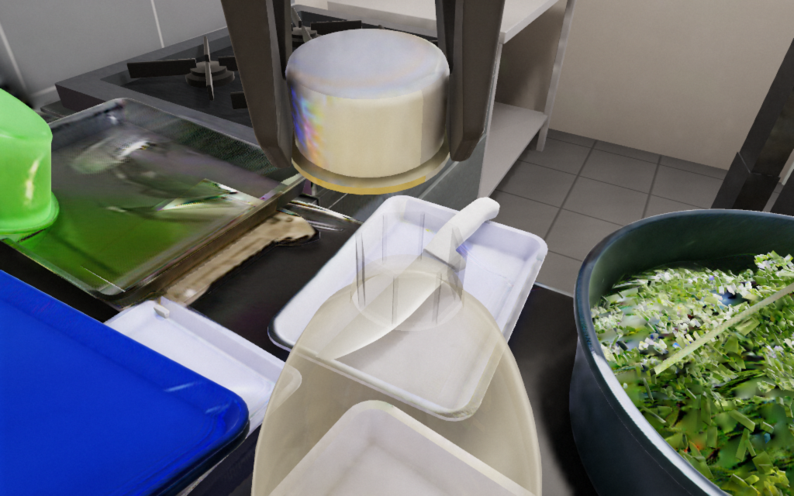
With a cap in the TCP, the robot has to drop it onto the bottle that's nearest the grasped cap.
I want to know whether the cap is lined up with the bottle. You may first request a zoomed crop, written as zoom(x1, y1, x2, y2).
zoom(150, 30, 500, 380)
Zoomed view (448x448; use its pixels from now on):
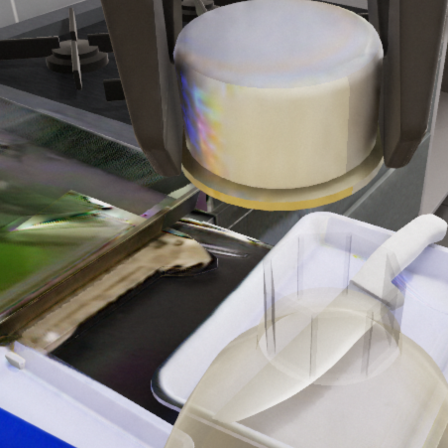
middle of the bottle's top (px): (333, 271)
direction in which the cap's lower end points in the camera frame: [-0.01, 0.72, 0.70]

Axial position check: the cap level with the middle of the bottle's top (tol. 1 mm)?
no
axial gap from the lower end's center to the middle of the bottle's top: 21.3 mm
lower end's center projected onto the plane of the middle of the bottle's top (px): (282, 255)

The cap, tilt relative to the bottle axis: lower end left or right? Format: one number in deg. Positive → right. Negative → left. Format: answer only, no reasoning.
1

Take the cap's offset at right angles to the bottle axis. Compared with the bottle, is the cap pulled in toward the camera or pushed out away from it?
Pushed out

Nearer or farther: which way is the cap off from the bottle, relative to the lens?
Farther

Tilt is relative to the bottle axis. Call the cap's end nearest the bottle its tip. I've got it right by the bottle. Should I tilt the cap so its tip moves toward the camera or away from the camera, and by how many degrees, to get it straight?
Tip toward the camera, 6°

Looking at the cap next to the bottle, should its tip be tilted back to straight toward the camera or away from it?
Its tip should be tilted back toward the camera.

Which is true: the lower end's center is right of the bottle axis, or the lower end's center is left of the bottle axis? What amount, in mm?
left, 9.1 mm

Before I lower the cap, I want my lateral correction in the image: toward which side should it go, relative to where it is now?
The right.
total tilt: 6 degrees
